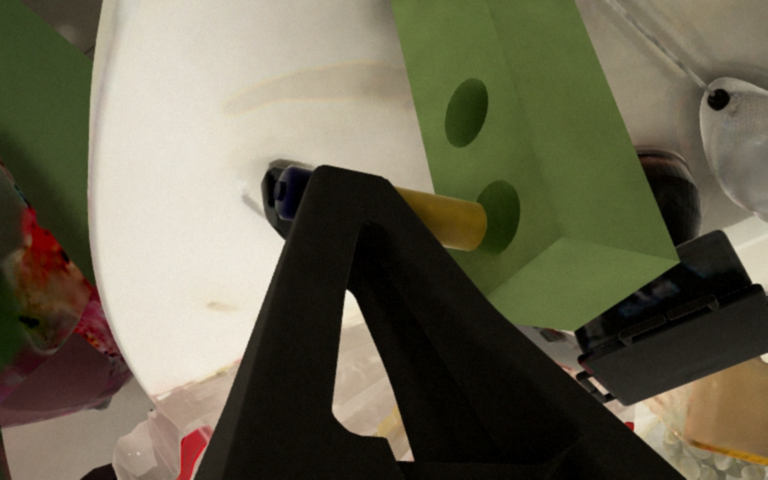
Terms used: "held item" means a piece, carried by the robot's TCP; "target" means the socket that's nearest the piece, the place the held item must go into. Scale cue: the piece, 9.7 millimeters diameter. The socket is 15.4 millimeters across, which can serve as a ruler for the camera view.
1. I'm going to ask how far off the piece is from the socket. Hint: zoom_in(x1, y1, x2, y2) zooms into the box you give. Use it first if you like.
zoom_in(360, 130, 550, 320)
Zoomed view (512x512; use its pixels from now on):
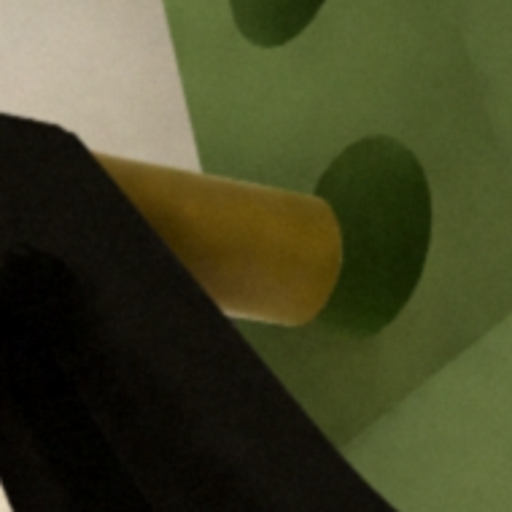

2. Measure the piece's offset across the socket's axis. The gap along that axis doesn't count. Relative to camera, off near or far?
Far

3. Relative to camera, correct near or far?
Near

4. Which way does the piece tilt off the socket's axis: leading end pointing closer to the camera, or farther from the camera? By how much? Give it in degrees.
4° closer

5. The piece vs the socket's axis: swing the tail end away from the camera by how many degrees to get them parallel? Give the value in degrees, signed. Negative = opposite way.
-4
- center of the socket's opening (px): (362, 237)
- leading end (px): (310, 262)
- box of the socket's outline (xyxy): [298, 134, 432, 340]
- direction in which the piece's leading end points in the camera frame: [0.89, 0.15, 0.43]
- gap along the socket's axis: 0.3 cm
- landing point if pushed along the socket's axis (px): (340, 268)
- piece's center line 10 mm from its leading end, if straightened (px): (200, 240)
